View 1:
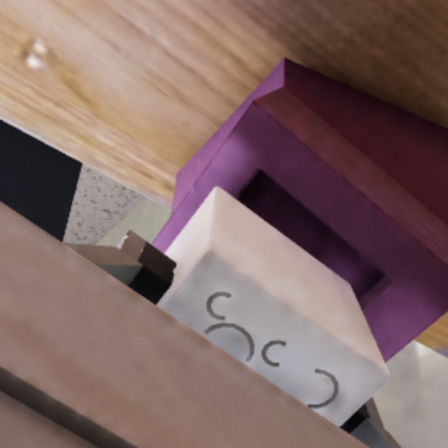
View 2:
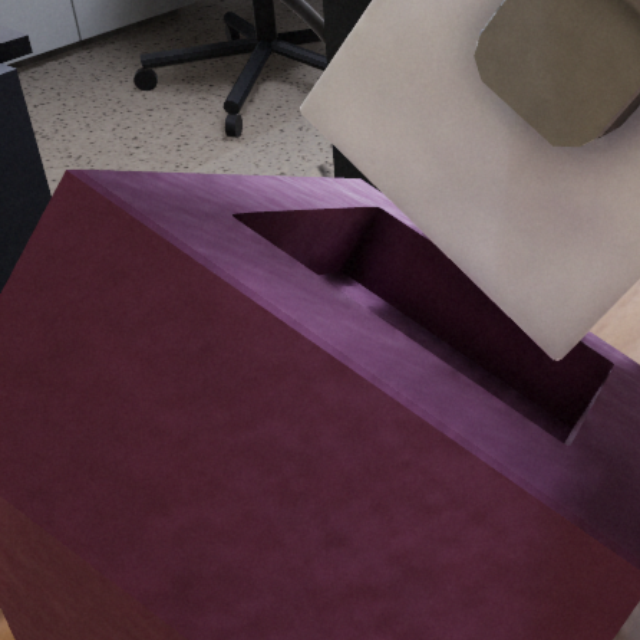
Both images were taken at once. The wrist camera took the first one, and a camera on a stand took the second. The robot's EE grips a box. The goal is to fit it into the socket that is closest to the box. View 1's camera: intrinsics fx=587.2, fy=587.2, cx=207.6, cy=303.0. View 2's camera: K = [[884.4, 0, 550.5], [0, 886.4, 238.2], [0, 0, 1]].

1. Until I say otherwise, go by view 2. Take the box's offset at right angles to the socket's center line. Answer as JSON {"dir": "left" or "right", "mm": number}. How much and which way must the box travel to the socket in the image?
{"dir": "right", "mm": 3.0}
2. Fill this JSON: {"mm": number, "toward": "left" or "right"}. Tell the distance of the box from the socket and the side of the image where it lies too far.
{"mm": 3.0, "toward": "left"}
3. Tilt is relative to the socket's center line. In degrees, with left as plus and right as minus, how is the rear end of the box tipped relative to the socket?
-8°
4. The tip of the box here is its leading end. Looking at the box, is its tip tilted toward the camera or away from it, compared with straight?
away
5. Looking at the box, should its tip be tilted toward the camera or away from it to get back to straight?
toward
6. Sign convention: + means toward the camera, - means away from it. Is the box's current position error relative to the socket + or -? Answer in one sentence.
The error is -.
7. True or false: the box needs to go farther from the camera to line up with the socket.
False
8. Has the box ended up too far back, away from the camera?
Yes
